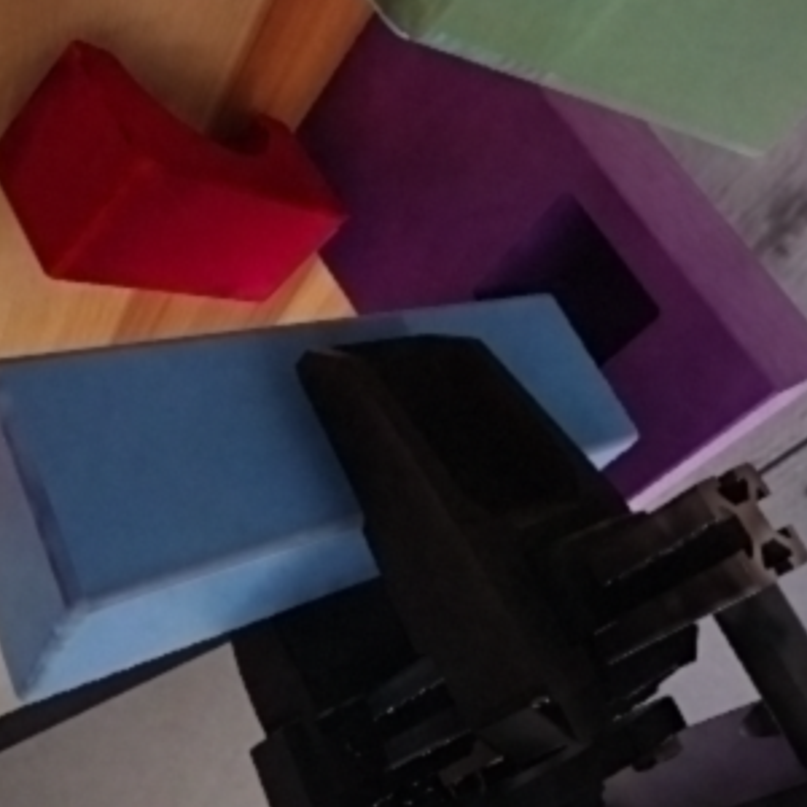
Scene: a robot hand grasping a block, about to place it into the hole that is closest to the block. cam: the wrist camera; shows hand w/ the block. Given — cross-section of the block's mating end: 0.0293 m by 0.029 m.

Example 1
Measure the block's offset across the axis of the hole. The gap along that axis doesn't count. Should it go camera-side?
No.

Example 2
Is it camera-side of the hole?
Yes.

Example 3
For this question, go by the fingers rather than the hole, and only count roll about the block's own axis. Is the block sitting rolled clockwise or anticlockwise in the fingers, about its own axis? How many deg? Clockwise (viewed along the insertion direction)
Anticlockwise, 1.7°

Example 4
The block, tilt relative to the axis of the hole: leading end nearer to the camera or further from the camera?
Nearer

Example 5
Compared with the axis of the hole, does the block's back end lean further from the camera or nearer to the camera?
Further

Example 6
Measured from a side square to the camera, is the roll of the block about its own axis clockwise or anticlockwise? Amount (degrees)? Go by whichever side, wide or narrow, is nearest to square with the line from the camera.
Anticlockwise, 22.2°
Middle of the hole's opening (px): (559, 301)
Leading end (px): (545, 408)
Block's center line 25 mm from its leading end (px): (438, 434)
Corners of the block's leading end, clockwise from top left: (552, 289), (645, 435), (539, 519), (462, 385)
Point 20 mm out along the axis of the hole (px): (501, 309)
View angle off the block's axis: 42.4°
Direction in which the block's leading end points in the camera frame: [0.74, -0.15, 0.66]
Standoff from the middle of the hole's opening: 19.6 mm
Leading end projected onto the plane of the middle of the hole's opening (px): (599, 391)
